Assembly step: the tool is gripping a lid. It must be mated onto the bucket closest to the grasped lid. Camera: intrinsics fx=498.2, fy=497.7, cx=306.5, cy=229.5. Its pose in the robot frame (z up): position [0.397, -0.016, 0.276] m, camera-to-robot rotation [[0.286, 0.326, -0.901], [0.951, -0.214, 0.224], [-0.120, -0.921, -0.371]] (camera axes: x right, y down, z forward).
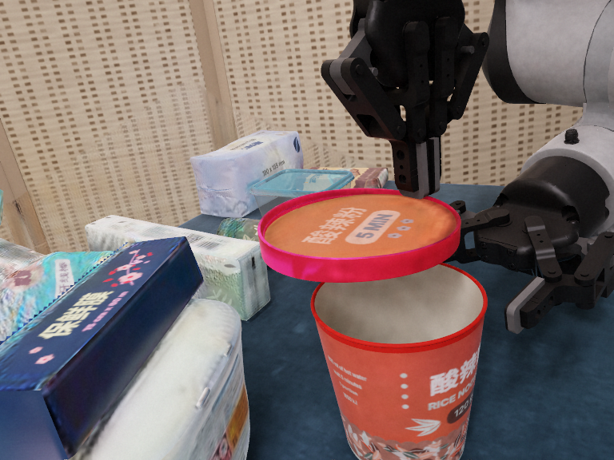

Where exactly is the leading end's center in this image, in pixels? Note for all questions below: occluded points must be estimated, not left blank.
(357, 239)

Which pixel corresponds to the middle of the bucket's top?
(395, 294)

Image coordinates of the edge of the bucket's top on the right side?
(486, 289)

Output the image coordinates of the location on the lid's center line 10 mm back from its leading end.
(356, 224)

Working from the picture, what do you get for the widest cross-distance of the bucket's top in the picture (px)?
177

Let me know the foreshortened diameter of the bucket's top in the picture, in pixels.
89

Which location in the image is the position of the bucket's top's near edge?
(402, 346)

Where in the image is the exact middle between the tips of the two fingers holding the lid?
(418, 183)

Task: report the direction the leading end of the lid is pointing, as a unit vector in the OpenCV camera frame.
[0.13, 0.92, 0.36]

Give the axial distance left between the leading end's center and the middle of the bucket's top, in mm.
40

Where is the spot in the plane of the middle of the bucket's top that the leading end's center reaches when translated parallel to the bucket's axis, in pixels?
(362, 296)

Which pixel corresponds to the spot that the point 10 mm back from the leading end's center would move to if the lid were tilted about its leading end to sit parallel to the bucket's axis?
(356, 224)

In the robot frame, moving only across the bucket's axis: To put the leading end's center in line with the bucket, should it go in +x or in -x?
+x

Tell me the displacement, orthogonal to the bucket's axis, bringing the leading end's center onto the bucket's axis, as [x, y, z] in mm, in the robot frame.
[7.7, 19.4, 0.0]

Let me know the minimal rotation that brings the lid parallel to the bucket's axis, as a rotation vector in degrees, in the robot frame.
[0, 1, 0]

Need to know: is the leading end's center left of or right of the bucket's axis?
left

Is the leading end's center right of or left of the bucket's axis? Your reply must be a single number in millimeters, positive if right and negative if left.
-21

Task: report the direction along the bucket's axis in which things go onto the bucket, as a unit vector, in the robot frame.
[0.00, 0.00, -1.00]

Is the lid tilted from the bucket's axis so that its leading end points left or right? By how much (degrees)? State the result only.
1 deg right

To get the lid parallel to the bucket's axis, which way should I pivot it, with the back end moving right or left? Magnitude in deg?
1 deg right

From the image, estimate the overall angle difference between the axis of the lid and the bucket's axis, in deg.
1
